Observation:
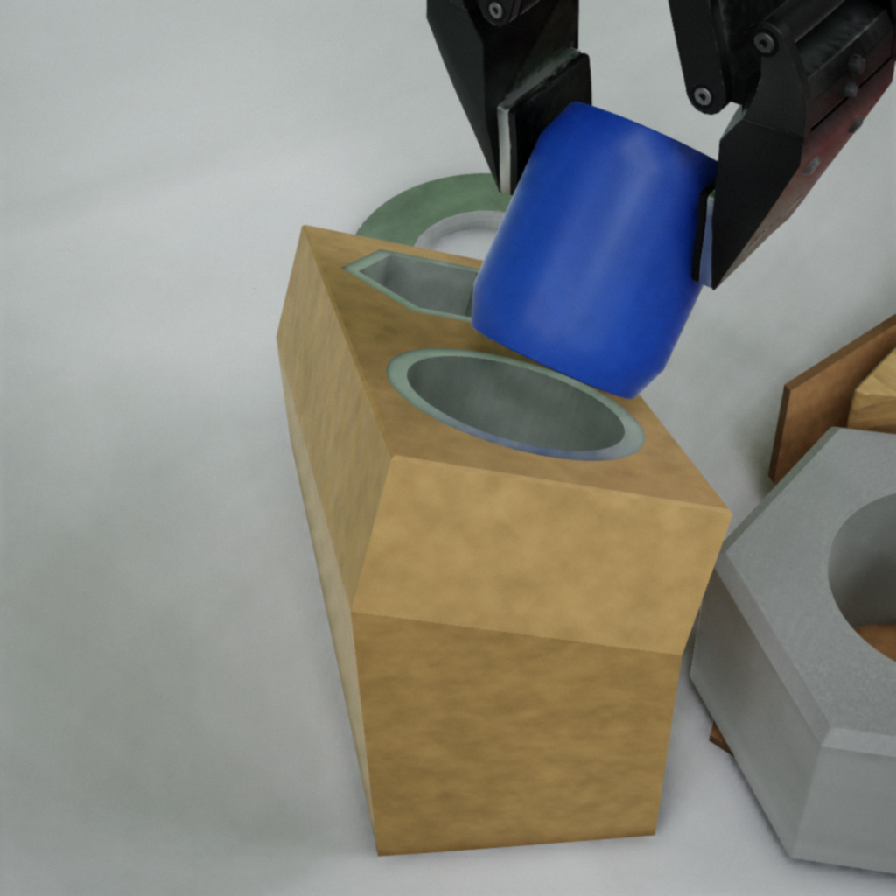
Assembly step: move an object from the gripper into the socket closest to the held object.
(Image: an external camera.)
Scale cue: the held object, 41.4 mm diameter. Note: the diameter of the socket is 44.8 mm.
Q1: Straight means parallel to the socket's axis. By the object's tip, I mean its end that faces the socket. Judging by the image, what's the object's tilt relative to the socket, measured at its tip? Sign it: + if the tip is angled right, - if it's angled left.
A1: -8°
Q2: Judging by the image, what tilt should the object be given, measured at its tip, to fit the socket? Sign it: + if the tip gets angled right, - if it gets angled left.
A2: 8°
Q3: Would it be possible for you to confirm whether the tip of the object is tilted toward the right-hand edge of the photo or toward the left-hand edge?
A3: It is tilted toward the left-hand edge.
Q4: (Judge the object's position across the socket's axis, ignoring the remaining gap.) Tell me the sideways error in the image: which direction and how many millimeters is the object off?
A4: Right, 4.6 mm
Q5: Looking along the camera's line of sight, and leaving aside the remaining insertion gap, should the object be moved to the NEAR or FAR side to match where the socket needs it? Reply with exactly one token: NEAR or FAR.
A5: NEAR
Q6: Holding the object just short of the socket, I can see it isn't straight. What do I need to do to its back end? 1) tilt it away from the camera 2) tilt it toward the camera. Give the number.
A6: 2
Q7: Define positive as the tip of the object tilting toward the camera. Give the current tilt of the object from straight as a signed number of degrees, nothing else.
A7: 13
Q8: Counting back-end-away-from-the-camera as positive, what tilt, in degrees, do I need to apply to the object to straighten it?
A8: -13 degrees
